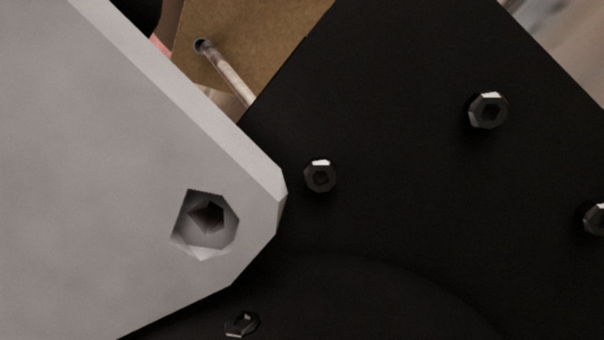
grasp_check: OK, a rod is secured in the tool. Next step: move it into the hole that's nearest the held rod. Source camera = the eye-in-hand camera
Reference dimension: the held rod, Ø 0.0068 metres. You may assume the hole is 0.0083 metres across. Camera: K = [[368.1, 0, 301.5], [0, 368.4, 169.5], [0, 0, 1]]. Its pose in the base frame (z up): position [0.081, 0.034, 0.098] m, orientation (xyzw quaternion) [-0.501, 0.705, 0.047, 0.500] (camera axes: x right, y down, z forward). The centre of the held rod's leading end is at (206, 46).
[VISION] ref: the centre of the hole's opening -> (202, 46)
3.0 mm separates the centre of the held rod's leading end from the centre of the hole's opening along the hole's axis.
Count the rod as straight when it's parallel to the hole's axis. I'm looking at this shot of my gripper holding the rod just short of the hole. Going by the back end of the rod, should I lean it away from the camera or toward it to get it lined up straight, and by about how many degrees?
Toward the camera, 5°
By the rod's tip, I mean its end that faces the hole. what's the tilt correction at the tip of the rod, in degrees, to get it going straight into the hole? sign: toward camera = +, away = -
-5°
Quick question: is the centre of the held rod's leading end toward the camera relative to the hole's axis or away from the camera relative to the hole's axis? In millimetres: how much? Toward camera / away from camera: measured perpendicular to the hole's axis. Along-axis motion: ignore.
Toward, 1 mm
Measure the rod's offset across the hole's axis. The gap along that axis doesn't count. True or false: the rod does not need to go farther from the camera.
False
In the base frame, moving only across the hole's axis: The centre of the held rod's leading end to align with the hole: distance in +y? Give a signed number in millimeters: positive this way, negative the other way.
2
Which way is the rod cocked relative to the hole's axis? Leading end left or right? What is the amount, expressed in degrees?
Left, 25°
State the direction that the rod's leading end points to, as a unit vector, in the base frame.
[0.85, 0.32, 0.43]
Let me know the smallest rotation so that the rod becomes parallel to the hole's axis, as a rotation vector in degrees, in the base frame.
[-6, 24, -6]
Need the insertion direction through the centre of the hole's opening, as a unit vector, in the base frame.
[0.97, 0.25, 0.00]
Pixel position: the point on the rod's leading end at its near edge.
(207, 40)
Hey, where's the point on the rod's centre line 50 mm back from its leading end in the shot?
(247, 97)
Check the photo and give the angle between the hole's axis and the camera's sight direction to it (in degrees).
20°
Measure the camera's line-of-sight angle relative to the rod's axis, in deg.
35°
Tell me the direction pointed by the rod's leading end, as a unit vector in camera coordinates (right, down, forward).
[-0.53, -0.66, 0.53]
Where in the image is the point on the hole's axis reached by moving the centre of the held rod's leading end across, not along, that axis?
(202, 48)
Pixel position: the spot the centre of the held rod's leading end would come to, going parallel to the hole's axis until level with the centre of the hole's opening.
(206, 44)
